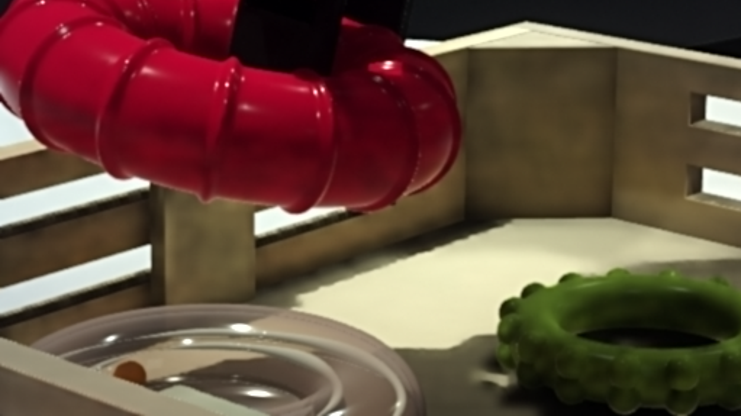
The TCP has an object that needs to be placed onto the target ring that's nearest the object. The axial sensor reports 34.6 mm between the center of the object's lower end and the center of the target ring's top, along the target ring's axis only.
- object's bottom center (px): (215, 151)
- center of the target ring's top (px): (205, 359)
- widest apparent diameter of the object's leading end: 400 px
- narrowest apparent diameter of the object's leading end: 108 px
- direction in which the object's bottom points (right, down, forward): [-0.22, 0.94, 0.25]
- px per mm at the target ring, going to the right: 5.2
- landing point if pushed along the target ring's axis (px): (217, 315)
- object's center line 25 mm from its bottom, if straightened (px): (214, 28)
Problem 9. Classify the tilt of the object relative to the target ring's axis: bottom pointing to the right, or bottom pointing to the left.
left
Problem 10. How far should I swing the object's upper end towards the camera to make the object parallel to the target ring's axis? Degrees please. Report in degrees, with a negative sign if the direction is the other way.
-1
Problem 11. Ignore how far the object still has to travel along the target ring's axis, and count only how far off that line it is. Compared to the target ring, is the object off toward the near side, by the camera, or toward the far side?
Toward the far side, 26.0 mm.
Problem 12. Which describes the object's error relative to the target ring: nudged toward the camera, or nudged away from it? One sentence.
It's nudged away from the camera.
